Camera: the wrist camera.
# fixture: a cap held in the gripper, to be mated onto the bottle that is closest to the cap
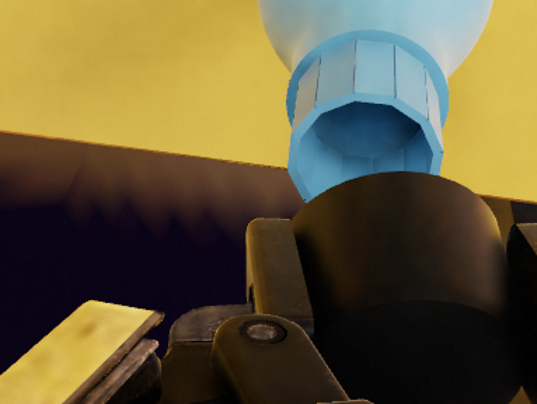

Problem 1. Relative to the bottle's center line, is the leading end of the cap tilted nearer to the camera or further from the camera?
nearer
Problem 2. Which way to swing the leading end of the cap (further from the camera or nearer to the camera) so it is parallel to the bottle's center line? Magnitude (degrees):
10.4° further
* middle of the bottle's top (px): [364, 161]
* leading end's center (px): [388, 252]
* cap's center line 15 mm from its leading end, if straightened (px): [388, 307]
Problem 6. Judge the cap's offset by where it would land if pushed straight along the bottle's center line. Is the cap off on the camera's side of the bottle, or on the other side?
the camera's side
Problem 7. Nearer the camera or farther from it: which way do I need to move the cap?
Farther from it.
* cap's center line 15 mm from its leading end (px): [399, 319]
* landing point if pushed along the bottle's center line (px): [387, 140]
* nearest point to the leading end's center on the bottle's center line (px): [360, 275]
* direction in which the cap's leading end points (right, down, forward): [0.01, -0.68, 0.73]
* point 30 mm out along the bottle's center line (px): [361, 245]
